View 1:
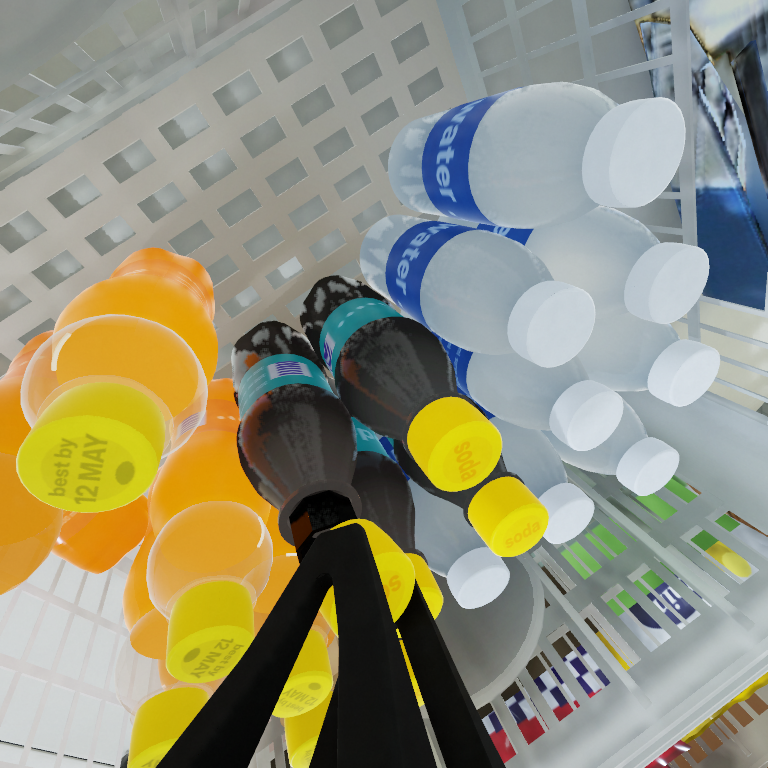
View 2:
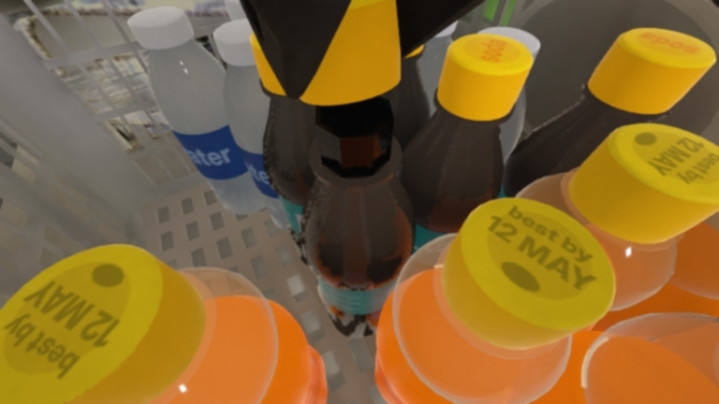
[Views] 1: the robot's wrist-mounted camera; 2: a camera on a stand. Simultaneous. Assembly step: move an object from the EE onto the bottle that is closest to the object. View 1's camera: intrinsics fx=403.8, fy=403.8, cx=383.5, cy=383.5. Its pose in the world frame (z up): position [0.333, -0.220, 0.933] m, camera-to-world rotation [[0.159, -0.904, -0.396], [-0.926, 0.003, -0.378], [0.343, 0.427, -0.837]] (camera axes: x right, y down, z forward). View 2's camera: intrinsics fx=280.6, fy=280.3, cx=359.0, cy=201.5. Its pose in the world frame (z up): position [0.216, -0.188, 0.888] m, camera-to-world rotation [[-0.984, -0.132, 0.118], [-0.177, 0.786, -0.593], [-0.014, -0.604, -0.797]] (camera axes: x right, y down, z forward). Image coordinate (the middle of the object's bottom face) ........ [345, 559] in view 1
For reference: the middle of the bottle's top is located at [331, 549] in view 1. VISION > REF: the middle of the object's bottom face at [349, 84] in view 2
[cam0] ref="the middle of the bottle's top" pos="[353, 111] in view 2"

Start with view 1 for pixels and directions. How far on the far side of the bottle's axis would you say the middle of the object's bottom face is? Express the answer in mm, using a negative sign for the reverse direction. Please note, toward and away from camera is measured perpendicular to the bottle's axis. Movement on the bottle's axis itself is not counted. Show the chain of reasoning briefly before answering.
View 1: leading end at [345, 559], bottle at [331, 549]
View 2: leading end at [349, 84], bottle at [353, 111]
Let g be the gap along the axis, d the offset away from view 1's camera, and s the offset to the right in view 1
s ≈ 3.3 mm
In view 1 it looks 4.4 mm out along the axis: 0.76 g + 0.65 d - 0.01 s = 4.4
In view 2 it looks -1.0 mm across the axis (right is positive): 0.99 d - 0.12 s = -1.0
Solving: g = 6.4 mm, d = -0.6 mm
Final answer: -0.6

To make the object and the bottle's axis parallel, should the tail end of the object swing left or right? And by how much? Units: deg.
Left, 14 degrees

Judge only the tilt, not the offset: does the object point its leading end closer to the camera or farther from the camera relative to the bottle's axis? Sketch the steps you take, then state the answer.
Leading end at [345, 559]
10 mm back along its center line: [361, 579]
If it were straight, that would be at [355, 586]
The difference has a component of 2.4 px closer to the camera
At about 2.18 px/mm, that's 2.4 / 2.18 = 1.1 mm
Its tail end leans asin(1.1 / 10) = 6° that way, so its leading end points farther from the camera
Final answer: Farther
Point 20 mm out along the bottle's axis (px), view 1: [348, 603]
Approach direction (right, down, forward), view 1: [-0.34, -0.43, 0.84]
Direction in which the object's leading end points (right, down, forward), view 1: [-0.54, -0.25, 0.80]
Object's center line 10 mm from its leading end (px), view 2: [341, 43]
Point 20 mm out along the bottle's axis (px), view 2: [350, 35]
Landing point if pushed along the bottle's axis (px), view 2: [350, 105]
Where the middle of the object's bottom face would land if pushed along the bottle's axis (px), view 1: [340, 544]

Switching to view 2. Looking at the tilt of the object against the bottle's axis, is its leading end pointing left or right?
Right

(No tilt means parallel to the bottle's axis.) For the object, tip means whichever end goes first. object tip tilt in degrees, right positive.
8
